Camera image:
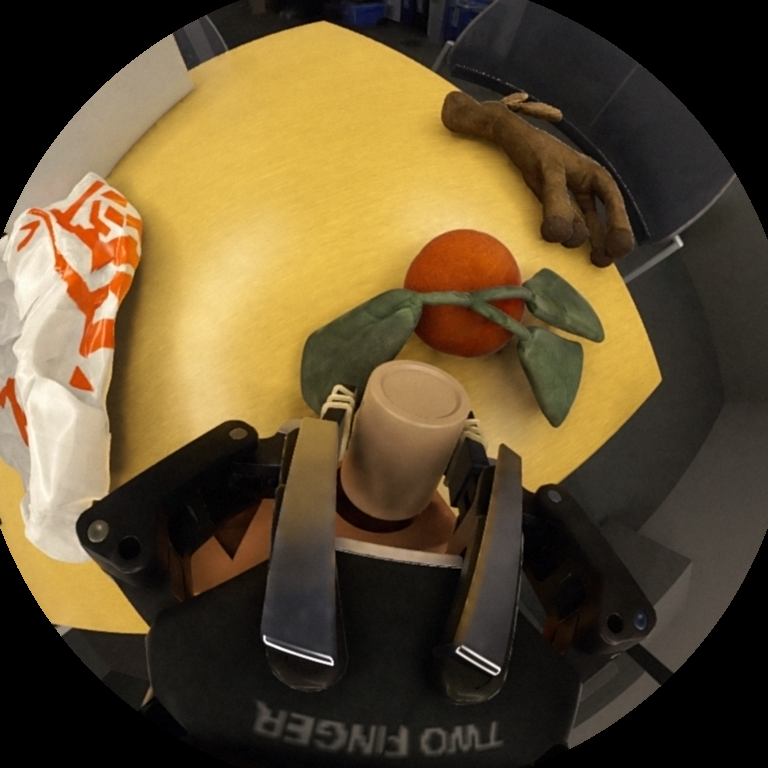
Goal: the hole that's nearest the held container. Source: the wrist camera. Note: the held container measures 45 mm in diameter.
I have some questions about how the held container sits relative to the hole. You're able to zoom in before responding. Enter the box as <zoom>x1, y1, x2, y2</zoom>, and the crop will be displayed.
<zoom>270, 320, 550, 600</zoom>
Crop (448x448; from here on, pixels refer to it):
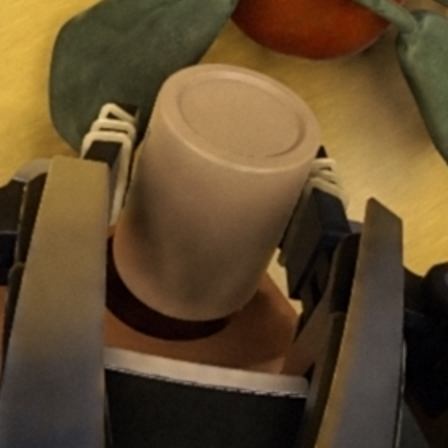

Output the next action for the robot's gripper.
Swing the held container's rear end 9.3° away from the camera, pivoting on its leading end. Shift the held container 3.3 mm left and 5.0 mm towards the camera. Then guide it straight in.

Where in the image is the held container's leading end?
(190, 252)

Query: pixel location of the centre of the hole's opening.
(169, 276)

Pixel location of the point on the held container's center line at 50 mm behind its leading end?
(237, 122)

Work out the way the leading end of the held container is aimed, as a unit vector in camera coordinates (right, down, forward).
[-0.20, 0.79, 0.59]

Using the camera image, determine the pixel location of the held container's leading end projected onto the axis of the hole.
(175, 259)

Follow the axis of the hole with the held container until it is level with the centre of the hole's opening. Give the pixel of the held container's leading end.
(184, 268)

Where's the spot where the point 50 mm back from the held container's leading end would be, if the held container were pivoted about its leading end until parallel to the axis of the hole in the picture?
(239, 104)

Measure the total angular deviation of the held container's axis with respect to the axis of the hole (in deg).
9.3°
